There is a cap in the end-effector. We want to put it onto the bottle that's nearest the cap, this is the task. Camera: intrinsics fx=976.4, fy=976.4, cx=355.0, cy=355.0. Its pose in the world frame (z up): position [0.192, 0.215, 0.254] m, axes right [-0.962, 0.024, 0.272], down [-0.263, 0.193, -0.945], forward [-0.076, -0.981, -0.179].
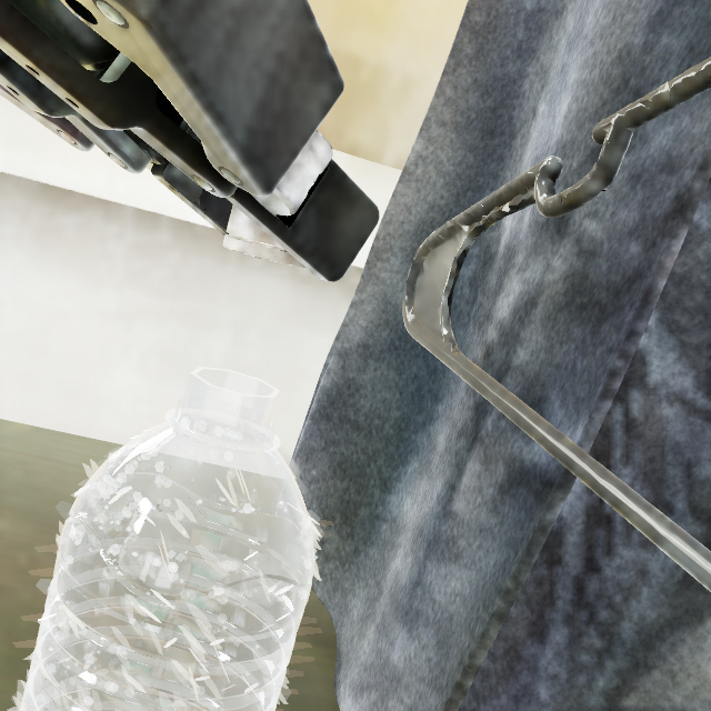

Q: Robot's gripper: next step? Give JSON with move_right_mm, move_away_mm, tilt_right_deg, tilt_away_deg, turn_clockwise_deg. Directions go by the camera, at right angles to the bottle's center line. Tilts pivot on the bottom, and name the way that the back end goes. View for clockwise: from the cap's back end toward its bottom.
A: {"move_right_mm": -2.5, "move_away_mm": -3.7, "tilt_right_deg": 2, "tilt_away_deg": -3, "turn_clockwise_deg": 0}
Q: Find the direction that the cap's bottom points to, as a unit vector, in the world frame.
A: [-0.04, 0.05, -1.00]
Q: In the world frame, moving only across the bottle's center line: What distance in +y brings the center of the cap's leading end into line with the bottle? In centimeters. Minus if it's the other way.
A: 0.38
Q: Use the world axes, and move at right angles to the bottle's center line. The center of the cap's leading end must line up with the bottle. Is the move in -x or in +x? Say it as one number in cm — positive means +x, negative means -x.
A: 0.24
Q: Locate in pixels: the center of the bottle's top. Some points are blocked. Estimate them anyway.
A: (235, 382)
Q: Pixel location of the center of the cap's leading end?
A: (279, 259)
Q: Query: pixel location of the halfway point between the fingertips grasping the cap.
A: (313, 237)
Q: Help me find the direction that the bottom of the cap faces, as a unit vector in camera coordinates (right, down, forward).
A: [-0.23, 0.96, 0.14]
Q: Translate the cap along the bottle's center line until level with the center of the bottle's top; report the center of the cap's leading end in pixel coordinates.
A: (246, 381)
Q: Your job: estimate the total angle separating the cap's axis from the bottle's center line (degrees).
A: 3.5°
